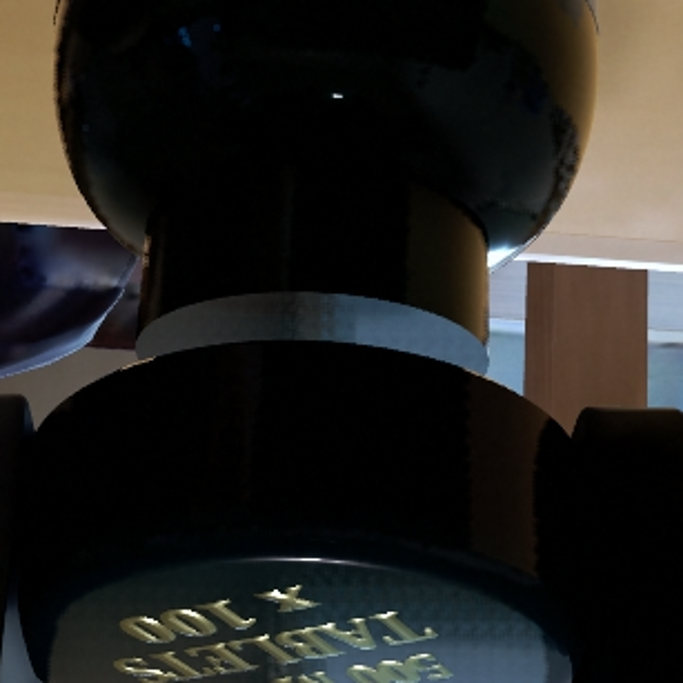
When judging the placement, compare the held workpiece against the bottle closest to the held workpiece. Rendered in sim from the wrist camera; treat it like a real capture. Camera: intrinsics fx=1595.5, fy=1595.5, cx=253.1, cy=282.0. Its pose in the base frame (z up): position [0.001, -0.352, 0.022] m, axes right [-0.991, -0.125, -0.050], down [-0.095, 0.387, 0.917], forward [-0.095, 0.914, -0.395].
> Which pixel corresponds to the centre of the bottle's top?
x=311, y=361
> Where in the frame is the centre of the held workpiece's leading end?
x=304, y=480
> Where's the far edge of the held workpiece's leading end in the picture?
x=300, y=588
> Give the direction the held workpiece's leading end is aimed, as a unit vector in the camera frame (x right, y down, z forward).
[0.05, -0.83, 0.55]
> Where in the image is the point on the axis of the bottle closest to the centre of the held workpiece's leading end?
x=305, y=539
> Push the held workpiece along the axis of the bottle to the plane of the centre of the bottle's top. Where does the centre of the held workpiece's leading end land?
x=311, y=282
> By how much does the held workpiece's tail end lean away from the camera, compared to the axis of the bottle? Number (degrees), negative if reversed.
-10
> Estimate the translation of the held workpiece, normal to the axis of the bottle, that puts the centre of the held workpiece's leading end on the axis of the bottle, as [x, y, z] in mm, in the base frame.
[-2.7, 17.0, 0.0]
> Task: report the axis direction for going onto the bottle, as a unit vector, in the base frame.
[0.00, 0.00, -1.00]
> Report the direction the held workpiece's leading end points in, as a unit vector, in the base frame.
[-0.02, 0.18, -0.98]
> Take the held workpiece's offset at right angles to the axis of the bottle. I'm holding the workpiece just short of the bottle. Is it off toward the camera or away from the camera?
It's off toward the camera.
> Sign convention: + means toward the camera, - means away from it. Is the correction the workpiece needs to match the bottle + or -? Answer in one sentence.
The correction is -.
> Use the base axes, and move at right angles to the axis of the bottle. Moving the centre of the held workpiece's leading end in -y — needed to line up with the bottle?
No
